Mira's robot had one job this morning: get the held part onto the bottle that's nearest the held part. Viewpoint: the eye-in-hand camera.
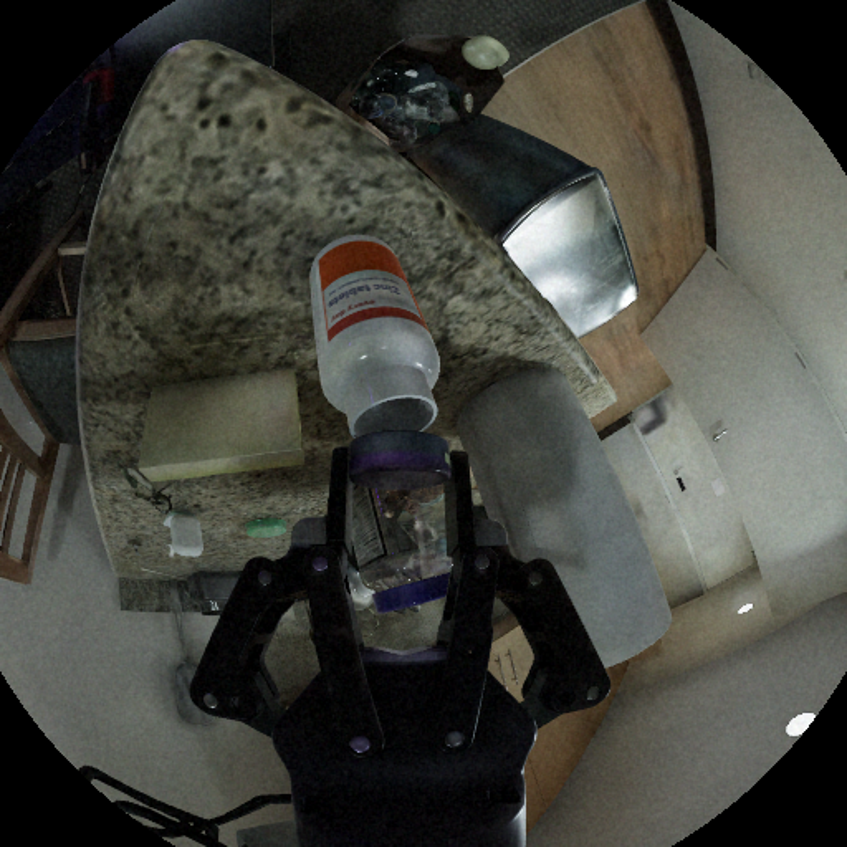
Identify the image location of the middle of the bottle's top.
(394, 422)
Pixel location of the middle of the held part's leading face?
(399, 447)
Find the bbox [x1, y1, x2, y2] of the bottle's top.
[350, 394, 438, 444]
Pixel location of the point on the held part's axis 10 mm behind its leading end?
(399, 471)
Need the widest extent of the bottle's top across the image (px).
90 px
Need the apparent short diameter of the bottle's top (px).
45 px
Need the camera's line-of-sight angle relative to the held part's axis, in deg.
72°
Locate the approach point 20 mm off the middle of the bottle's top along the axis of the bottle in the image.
(407, 470)
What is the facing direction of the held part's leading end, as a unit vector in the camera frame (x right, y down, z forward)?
[-0.03, -0.93, 0.37]
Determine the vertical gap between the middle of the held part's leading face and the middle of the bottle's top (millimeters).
5.8 mm
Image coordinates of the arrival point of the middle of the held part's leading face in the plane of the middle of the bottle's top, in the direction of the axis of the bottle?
(395, 434)
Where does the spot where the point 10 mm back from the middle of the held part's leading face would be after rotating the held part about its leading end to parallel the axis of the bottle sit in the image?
(405, 469)
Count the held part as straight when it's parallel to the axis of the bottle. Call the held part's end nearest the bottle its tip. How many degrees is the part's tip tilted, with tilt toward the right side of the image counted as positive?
14°
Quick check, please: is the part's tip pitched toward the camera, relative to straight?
Yes
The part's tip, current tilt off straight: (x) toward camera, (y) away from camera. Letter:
x
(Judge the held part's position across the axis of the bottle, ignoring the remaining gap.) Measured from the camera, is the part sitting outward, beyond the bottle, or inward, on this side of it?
Outward
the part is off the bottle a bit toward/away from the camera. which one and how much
away, 9.8 mm
